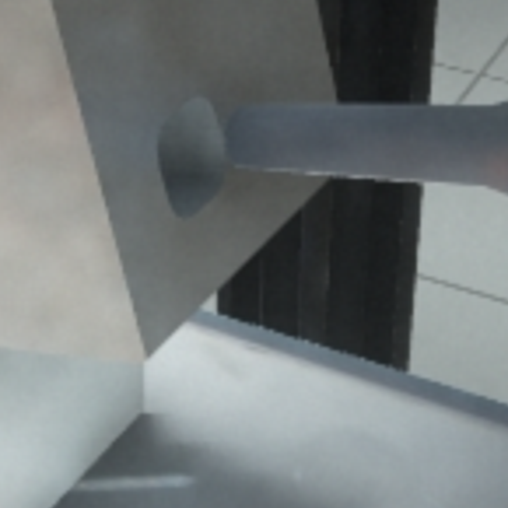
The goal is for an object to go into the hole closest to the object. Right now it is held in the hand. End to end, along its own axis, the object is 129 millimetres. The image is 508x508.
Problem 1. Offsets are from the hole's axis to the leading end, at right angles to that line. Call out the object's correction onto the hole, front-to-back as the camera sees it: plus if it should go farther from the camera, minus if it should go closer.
-5.4 mm
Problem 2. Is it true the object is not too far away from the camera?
No
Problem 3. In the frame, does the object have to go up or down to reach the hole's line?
It has to go down in the frame.
